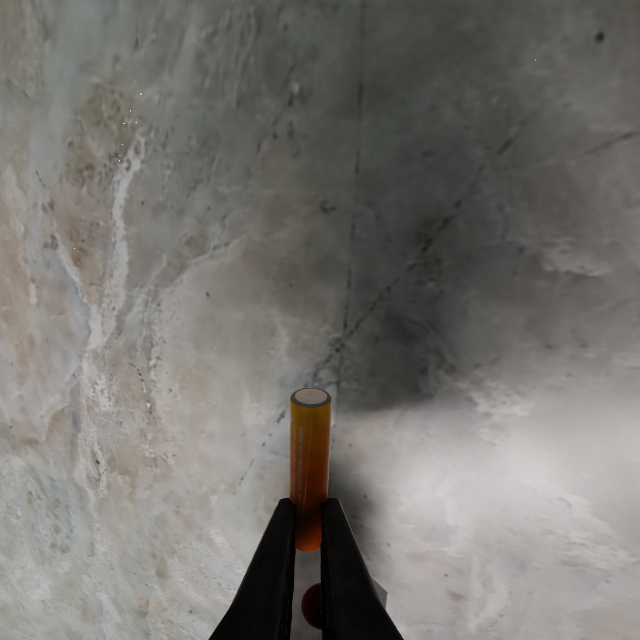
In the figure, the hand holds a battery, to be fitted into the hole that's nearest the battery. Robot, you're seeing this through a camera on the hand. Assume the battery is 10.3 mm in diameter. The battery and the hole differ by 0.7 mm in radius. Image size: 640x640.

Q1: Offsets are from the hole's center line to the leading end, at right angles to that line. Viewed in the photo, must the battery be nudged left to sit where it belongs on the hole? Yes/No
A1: No

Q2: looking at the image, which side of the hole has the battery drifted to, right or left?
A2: left

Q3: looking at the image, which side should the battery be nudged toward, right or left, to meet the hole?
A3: right

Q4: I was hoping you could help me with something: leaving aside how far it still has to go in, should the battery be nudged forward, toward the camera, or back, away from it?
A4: forward

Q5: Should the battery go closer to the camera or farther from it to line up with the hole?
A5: Closer

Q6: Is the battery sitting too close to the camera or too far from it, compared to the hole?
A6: Too far
